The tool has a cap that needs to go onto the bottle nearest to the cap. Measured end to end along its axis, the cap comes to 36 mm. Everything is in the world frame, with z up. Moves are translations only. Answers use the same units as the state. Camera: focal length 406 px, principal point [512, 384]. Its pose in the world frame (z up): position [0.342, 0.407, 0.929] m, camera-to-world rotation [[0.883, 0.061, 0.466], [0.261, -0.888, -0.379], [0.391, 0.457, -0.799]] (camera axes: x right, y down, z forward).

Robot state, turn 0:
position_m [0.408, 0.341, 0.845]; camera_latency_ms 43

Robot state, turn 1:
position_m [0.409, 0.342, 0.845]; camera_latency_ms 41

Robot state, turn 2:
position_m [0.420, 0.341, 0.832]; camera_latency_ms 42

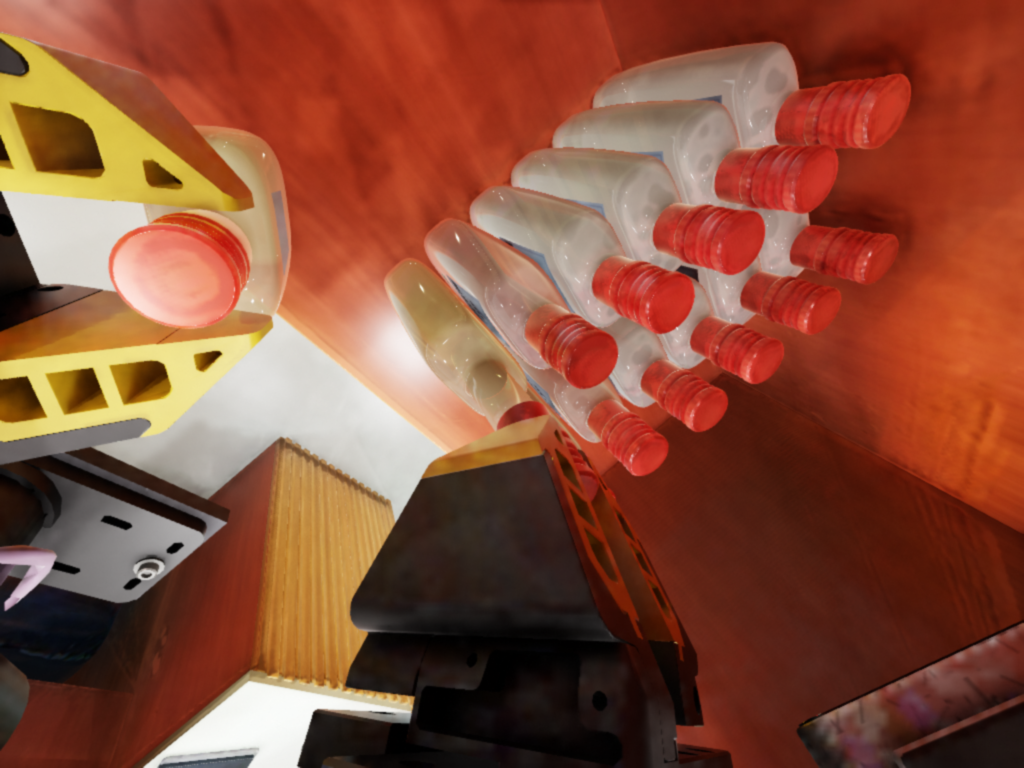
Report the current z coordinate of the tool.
0.832 m

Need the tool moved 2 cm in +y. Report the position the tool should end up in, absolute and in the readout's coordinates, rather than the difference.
[0.420, 0.361, 0.832]

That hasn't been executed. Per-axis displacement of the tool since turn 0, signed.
[0.012, 0.000, -0.013]
